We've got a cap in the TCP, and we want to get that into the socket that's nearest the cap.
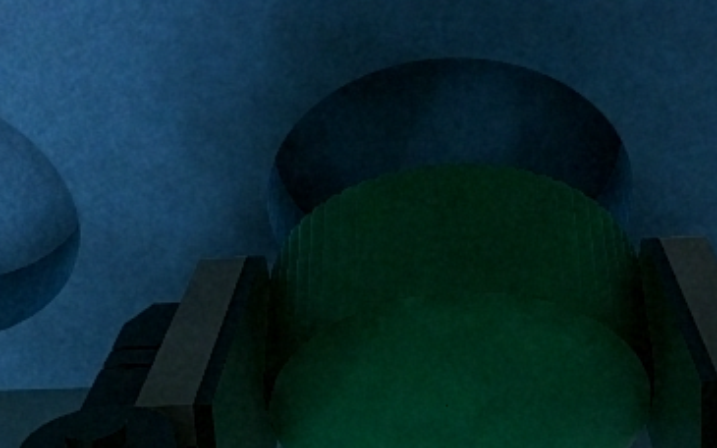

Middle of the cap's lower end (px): [455, 291]
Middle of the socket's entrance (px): [451, 203]
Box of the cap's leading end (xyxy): [270, 162, 640, 398]
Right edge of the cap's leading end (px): [640, 281]
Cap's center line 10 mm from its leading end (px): [458, 362]
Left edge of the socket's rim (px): [268, 214]
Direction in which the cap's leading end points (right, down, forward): [-0.04, -0.71, 0.70]
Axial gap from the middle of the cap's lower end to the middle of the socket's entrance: 10.0 mm
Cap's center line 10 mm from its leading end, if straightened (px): [459, 358]
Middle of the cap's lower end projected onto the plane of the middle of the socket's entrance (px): [451, 230]
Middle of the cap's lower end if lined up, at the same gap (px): [454, 264]
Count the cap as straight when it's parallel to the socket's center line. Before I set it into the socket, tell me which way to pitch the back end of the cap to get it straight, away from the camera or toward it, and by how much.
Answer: Toward the camera by 4.3°
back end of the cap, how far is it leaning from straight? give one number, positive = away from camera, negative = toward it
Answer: +4.3°
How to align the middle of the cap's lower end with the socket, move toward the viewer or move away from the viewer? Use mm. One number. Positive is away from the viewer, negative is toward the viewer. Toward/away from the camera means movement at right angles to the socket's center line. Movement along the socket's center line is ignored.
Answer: -4.3
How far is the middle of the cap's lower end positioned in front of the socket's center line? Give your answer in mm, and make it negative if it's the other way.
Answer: -4.3
